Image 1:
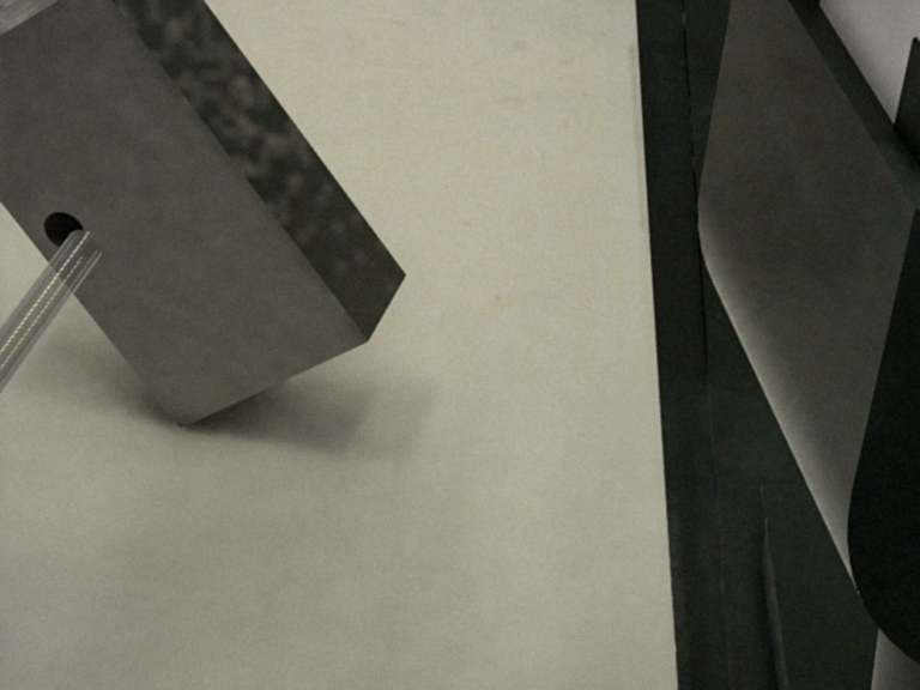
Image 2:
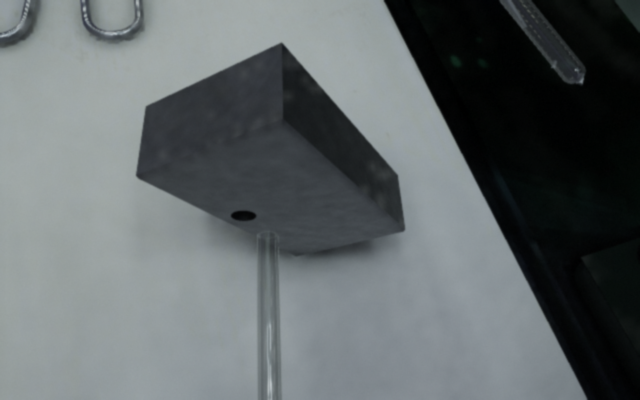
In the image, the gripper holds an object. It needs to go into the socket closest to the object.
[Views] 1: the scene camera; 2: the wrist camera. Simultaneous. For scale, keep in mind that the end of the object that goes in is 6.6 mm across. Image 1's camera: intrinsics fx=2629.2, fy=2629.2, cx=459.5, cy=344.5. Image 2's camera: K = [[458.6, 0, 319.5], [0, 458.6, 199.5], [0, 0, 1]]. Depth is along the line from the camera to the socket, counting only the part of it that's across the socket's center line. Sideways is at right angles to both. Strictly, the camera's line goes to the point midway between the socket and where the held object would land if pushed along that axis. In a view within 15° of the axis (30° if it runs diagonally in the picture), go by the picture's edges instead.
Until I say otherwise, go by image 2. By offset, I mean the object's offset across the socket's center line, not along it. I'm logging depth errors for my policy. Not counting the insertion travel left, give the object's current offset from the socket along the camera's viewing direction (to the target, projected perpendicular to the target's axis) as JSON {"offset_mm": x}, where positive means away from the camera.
{"offset_mm": -3.1}
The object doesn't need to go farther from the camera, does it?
Yes, it does.
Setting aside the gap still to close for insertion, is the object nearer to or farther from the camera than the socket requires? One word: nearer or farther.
nearer
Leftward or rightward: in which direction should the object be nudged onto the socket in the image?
Leftward
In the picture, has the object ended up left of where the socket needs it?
No
